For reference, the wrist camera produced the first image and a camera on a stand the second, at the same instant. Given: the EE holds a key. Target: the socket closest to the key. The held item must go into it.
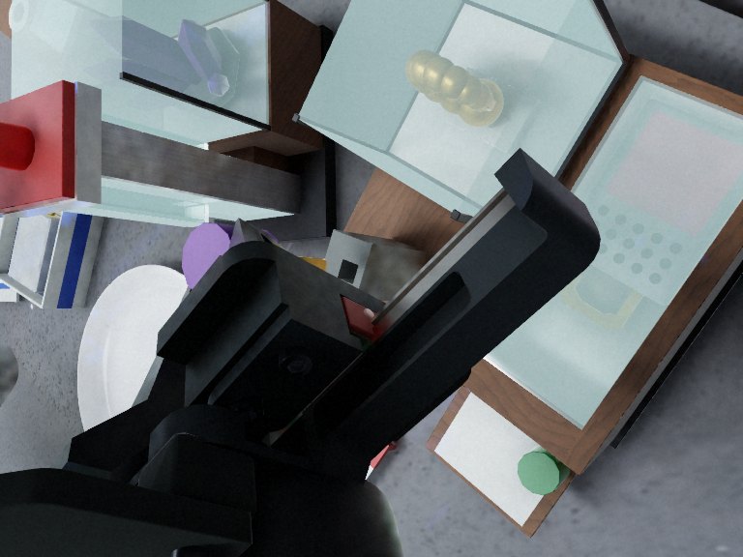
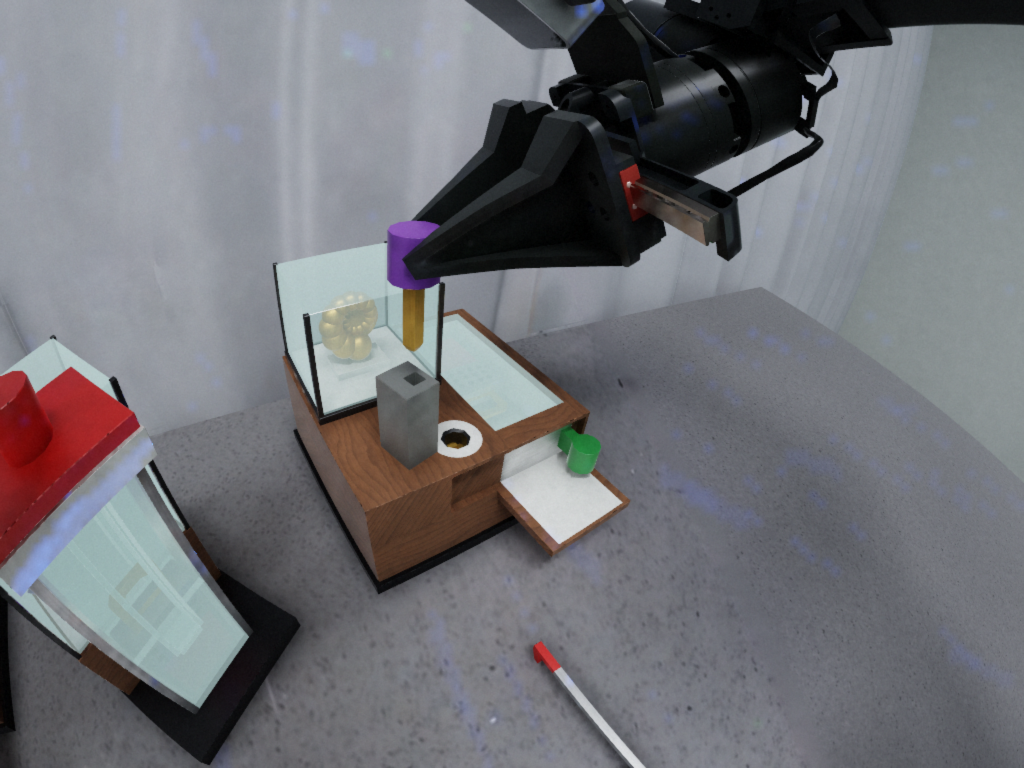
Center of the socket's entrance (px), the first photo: (347, 271)

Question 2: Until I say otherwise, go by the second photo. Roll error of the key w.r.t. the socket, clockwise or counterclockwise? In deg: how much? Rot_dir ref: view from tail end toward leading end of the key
Counterclockwise, 13 degrees

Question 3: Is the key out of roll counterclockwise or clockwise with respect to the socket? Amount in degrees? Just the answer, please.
Counterclockwise, 13 degrees
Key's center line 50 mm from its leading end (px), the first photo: (224, 260)
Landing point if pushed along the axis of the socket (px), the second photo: (413, 378)
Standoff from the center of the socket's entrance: 17 mm
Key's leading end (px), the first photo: (322, 267)
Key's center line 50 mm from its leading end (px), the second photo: (415, 245)
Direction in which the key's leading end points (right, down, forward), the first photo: [0.53, 0.03, 0.85]

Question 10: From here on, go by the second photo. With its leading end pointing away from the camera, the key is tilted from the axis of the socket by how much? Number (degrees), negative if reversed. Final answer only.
0
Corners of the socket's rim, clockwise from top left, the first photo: (342, 259), (358, 265), (352, 284), (337, 277)
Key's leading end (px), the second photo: (413, 348)
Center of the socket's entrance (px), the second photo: (414, 378)
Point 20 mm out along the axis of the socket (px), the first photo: (317, 269)
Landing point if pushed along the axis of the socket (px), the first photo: (347, 269)
